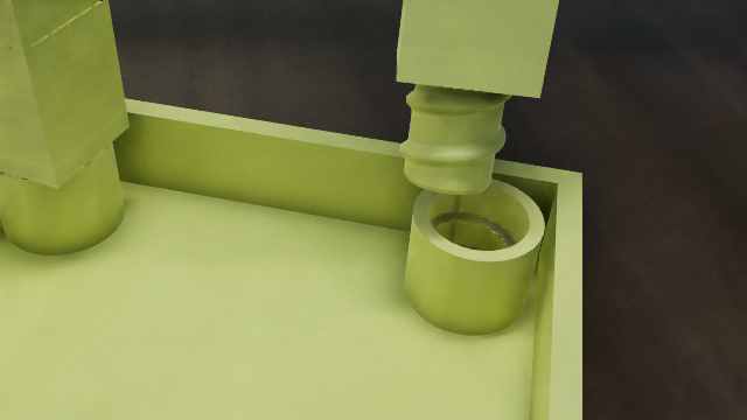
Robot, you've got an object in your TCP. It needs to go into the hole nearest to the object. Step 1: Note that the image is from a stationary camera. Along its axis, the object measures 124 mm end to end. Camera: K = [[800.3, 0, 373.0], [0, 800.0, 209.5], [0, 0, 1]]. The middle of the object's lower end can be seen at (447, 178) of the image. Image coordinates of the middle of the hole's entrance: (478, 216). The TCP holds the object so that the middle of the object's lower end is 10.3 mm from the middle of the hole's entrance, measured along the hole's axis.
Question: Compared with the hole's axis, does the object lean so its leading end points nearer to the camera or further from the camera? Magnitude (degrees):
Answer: Nearer, 17°
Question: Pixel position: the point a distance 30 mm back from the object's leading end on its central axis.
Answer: (467, 52)
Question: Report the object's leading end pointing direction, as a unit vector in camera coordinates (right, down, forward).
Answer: [-0.11, 0.92, 0.39]
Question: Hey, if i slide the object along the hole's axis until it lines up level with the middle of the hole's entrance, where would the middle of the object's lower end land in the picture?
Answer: (442, 212)
